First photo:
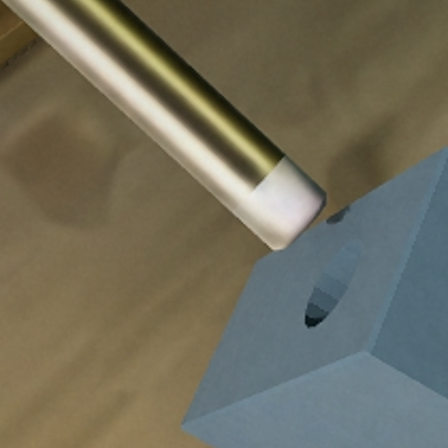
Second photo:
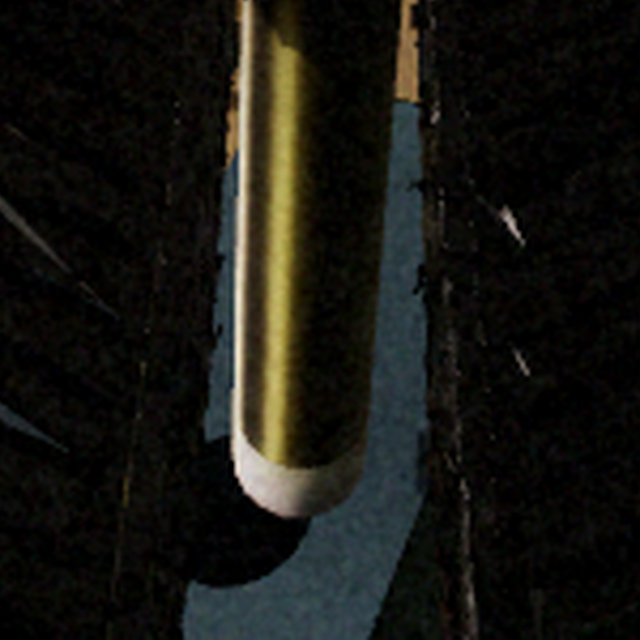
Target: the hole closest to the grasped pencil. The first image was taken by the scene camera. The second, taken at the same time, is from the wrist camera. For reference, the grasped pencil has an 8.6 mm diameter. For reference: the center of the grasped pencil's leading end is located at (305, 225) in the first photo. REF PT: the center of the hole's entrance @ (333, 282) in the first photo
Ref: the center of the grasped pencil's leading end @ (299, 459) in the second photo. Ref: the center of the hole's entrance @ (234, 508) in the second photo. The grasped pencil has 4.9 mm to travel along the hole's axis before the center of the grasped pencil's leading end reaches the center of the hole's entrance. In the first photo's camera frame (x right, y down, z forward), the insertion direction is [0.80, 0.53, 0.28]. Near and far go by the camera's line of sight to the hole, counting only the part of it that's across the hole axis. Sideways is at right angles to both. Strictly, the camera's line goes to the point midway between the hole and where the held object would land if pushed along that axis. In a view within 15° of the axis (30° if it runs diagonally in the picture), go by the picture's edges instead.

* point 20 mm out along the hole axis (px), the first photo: (173, 188)
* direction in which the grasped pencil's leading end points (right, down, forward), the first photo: [0.72, 0.69, 0.10]
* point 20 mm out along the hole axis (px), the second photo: (160, 335)
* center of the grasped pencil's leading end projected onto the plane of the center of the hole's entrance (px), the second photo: (315, 500)
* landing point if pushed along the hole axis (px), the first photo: (341, 247)

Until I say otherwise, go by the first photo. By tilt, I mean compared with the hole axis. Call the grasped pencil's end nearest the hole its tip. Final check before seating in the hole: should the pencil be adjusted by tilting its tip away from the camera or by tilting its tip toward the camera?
It should be adjusted by tilting its tip 8° away from the camera.

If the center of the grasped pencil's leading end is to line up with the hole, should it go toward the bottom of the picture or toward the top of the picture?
down

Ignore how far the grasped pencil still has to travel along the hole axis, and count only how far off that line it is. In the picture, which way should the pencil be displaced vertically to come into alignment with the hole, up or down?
Down

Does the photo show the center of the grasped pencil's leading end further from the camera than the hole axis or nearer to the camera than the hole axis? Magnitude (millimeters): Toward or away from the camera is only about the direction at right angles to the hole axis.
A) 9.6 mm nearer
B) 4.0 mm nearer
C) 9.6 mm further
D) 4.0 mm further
D

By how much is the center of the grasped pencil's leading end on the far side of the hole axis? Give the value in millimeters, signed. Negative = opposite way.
+4.0
